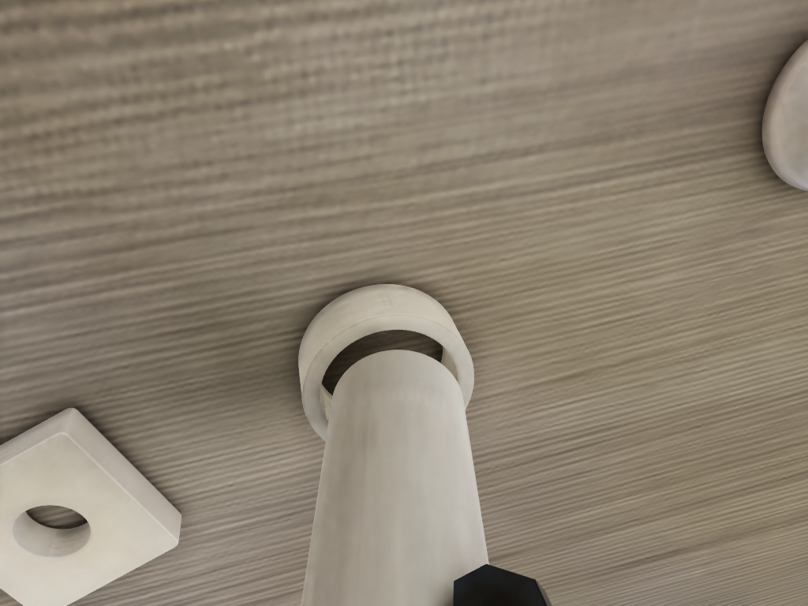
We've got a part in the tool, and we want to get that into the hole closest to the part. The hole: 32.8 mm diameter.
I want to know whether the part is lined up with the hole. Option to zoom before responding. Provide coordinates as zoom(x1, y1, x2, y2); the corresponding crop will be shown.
zoom(210, 170, 630, 590)
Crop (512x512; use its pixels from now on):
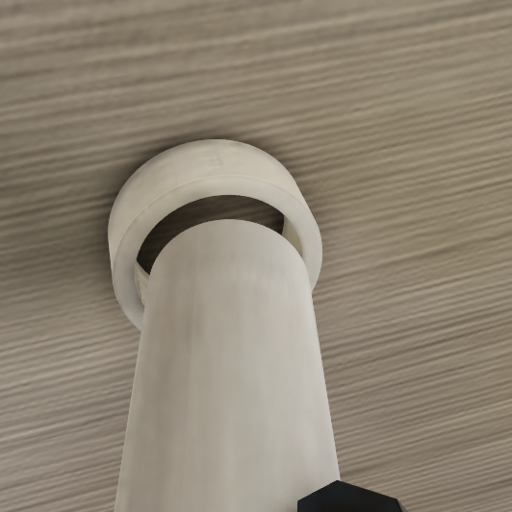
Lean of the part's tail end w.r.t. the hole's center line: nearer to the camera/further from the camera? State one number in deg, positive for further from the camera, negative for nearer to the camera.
-5
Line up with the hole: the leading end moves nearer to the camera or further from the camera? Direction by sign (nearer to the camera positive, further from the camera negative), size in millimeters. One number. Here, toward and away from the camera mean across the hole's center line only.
-1
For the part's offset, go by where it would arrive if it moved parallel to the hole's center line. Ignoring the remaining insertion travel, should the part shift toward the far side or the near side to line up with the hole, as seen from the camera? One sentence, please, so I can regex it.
It should shift toward the far side.
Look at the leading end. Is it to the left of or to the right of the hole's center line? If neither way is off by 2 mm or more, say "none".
none
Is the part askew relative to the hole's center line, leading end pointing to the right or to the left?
Right
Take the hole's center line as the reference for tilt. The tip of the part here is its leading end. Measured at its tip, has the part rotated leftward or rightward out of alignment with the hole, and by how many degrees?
Rightward, 10°
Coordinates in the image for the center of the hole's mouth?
(220,269)
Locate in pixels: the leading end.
(229,285)
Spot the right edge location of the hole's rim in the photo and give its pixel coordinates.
(301,244)
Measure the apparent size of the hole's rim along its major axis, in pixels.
171 px
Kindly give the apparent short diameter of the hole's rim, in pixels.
137 px
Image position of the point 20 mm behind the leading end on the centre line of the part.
(229,356)
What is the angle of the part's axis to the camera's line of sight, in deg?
34°
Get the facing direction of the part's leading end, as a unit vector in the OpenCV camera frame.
[-0.01, -0.44, 0.90]
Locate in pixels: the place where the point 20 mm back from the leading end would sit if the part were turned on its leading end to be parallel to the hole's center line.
(251,358)
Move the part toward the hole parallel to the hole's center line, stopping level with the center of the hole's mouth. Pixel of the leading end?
(222,263)
